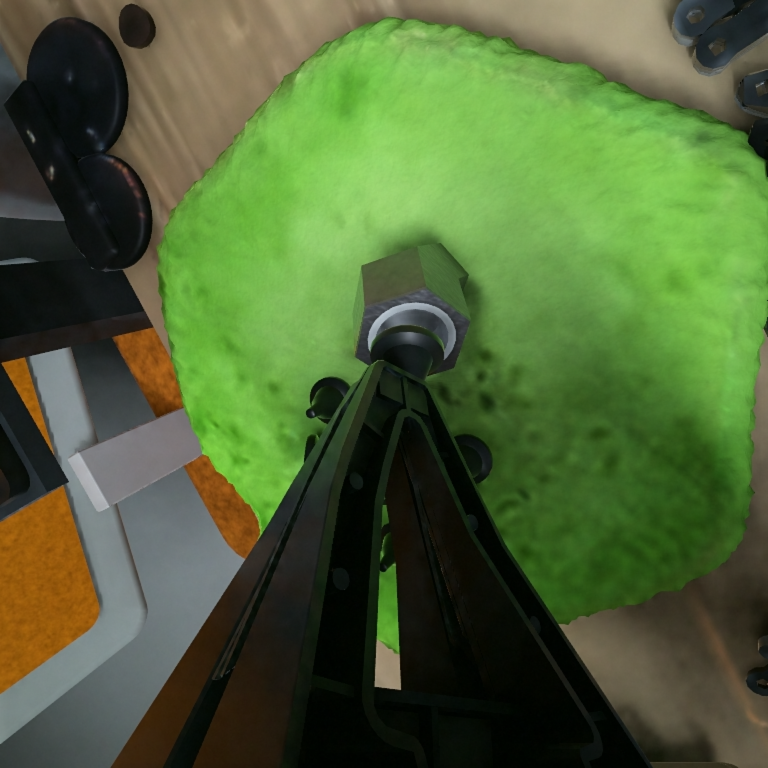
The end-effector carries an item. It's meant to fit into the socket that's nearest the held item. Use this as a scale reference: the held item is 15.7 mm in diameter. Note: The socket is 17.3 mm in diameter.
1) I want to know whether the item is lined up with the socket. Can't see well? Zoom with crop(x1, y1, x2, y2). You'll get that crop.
crop(300, 200, 510, 410)
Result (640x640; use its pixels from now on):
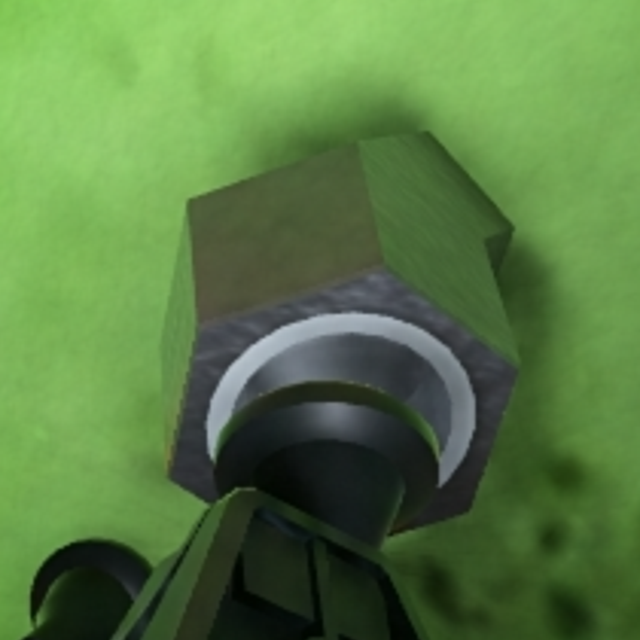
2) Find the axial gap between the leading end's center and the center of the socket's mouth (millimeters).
11.1
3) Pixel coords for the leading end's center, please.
[326, 447]
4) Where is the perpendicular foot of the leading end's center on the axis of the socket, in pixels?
[356, 518]
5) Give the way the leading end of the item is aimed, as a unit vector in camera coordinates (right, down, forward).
[0.03, -0.81, 0.59]
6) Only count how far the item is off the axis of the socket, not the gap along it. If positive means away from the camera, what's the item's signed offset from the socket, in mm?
-6.9 mm
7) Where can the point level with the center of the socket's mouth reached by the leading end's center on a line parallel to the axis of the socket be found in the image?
[312, 356]
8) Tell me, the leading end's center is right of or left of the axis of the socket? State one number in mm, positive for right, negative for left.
-1.3
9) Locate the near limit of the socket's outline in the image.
[326, 334]
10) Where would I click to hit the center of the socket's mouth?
[341, 426]
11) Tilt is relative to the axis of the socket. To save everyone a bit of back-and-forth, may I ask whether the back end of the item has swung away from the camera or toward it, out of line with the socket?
Away
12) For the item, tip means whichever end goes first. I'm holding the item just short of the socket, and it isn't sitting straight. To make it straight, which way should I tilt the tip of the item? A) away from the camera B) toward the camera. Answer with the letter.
A
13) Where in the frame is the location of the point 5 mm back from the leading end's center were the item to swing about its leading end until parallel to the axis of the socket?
[333, 492]
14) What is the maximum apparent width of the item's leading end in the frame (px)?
224
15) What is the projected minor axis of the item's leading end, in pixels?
143
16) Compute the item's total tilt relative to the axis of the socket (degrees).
14
